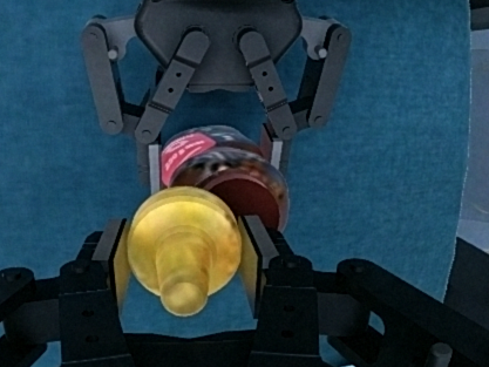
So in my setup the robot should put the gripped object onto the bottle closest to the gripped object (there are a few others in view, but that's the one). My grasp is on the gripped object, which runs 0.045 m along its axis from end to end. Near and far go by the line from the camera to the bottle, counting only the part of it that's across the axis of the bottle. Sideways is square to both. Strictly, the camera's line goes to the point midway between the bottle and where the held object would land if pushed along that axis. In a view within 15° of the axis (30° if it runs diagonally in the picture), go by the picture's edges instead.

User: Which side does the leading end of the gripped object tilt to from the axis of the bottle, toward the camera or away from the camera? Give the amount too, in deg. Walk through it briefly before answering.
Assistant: If it were straight, the gripped object would be seen about 22° from end-on
It's seen about 21° from end-on
Its back end leans 22 - 21 = 1° toward the camera, so its leading end points away from the camera
Answer: 1° away
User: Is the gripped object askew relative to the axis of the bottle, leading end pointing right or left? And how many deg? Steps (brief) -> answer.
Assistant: Leading end at [184, 237]
30 mm back along its center line: [184, 271]
If it were straight, that would be at [190, 271]
The difference has a component of 5.1 px left
At about 3.12 px/mm, that's 5.1 / 3.12 = 1.6 mm
Its back end leans asin(1.6 / 30) = 3° that way, so its leading end points right
Answer: 3° right
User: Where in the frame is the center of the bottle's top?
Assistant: [237, 220]
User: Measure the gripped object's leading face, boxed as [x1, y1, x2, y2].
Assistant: [130, 185, 237, 285]
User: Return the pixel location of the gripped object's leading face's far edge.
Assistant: [202, 282]
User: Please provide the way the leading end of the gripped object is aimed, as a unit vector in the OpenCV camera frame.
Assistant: [0.00, -0.14, 0.99]
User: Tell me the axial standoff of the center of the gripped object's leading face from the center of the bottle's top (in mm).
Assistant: 12.5
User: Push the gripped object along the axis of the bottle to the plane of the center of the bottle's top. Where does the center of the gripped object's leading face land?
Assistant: [182, 226]
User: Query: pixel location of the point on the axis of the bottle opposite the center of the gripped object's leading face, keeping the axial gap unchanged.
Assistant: [243, 231]
